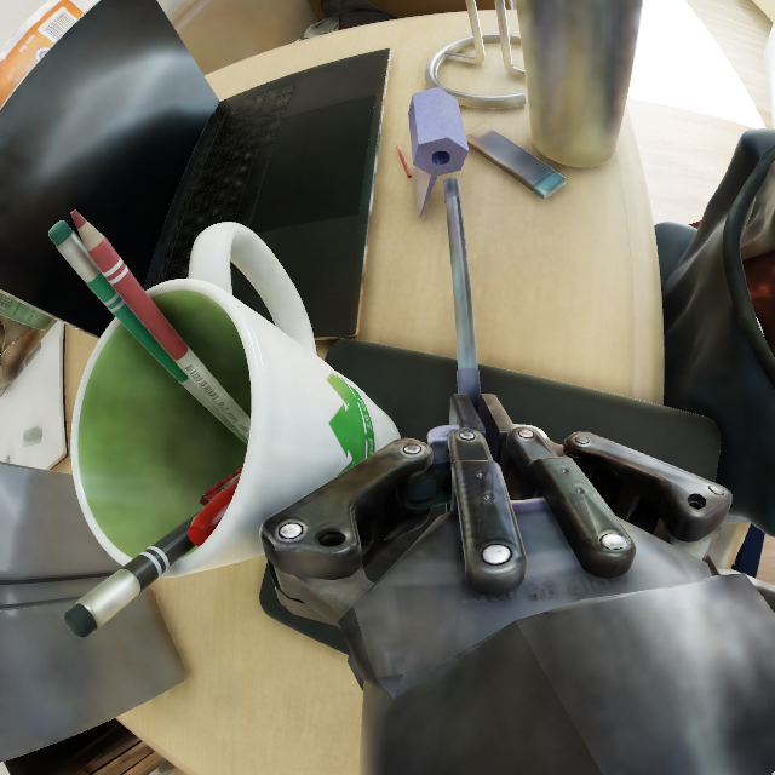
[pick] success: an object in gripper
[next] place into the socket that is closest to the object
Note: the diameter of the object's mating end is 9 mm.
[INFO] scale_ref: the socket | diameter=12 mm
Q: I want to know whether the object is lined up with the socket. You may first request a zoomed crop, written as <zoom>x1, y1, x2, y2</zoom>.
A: <zoom>370, 130, 500, 260</zoom>
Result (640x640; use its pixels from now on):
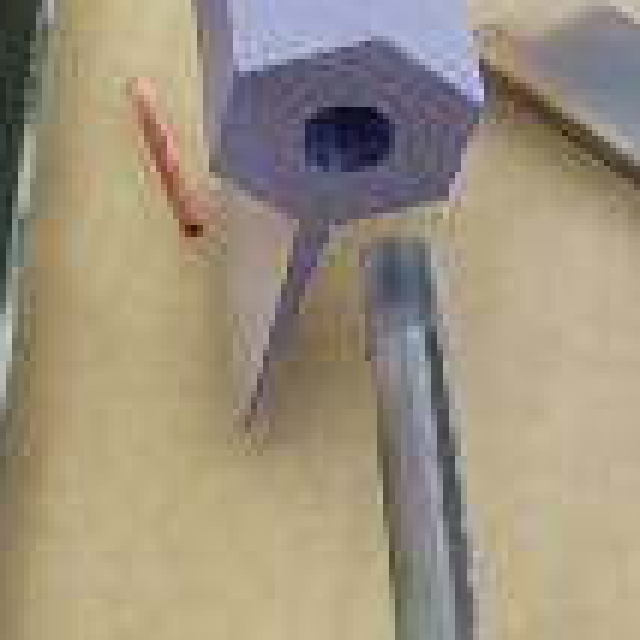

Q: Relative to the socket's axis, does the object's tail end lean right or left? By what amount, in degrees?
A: Left, 1.1 degrees

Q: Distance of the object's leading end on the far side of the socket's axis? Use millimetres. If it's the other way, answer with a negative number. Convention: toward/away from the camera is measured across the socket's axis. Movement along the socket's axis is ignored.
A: -2.9
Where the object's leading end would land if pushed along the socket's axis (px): x=374, y=119
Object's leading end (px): x=395, y=253
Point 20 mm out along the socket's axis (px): x=363, y=251
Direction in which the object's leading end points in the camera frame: [-0.01, -0.98, 0.22]
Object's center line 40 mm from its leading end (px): x=428, y=532
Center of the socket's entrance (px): x=346, y=138
